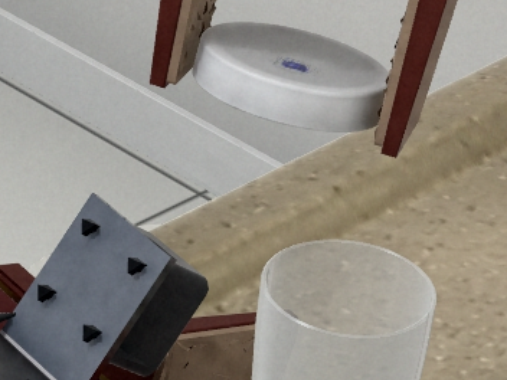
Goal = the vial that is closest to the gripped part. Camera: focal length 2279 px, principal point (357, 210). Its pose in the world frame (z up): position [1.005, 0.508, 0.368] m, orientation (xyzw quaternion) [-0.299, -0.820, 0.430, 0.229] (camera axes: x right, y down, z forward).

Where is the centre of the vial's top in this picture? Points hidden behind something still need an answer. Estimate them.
(349, 285)

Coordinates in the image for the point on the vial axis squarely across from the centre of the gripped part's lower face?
(369, 140)

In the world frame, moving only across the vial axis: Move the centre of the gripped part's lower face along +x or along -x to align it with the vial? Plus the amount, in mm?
-x, 1.3 mm

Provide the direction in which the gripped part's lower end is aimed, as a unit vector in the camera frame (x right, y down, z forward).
[-0.24, 0.91, 0.35]

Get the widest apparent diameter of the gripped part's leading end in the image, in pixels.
197 px

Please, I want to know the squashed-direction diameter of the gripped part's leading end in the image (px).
61 px

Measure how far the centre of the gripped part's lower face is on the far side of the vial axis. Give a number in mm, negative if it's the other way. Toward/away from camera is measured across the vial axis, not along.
15.9

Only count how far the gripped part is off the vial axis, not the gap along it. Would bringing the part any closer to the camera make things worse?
No

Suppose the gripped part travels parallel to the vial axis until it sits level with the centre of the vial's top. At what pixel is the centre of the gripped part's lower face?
(271, 236)

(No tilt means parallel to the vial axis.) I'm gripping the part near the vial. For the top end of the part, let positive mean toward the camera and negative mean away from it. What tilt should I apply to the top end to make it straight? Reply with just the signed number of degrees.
11

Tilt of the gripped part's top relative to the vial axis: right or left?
Right

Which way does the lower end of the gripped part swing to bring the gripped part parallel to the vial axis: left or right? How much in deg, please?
Right, 7°

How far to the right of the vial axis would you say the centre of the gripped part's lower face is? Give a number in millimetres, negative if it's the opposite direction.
-18.9

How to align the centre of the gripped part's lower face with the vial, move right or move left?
Right

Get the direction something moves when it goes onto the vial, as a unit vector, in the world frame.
[0.00, 0.00, -1.00]

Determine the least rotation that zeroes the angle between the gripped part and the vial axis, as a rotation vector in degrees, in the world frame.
[-3, 13, 0]

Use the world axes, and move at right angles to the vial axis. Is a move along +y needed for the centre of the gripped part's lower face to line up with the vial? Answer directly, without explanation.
Yes

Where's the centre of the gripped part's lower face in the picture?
(288, 93)

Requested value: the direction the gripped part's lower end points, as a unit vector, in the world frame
[0.22, 0.05, -0.97]
